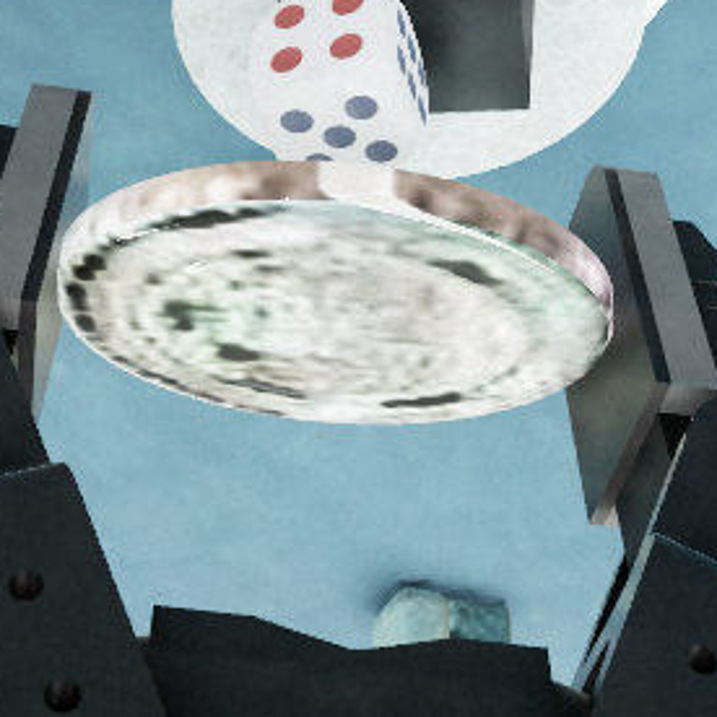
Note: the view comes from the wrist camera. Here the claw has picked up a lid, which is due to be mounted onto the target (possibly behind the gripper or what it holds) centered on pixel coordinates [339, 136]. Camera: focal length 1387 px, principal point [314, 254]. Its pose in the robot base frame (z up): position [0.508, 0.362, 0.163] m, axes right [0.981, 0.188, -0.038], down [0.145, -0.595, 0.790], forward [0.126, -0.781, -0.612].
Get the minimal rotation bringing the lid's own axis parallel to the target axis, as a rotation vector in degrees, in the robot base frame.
[-12, 0, 0]
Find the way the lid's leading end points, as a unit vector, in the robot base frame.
[0.00, 0.20, -0.98]
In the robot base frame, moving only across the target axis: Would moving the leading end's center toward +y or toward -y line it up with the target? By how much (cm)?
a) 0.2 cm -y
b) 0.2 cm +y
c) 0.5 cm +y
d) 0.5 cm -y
c
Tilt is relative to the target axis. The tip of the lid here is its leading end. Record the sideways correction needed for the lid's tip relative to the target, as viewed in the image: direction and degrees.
Left, 2°
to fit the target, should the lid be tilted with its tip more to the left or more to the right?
left
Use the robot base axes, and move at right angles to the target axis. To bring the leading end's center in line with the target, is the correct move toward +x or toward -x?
-x
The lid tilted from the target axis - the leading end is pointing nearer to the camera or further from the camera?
nearer
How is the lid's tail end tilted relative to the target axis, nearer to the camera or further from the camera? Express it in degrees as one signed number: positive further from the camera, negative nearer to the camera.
11
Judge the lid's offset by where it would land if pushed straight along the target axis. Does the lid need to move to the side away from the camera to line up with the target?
No
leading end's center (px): [332, 299]
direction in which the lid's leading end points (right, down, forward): [0.08, -0.89, 0.44]
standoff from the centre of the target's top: 2.0 cm
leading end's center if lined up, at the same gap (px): [334, 272]
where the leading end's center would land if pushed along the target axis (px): [337, 164]
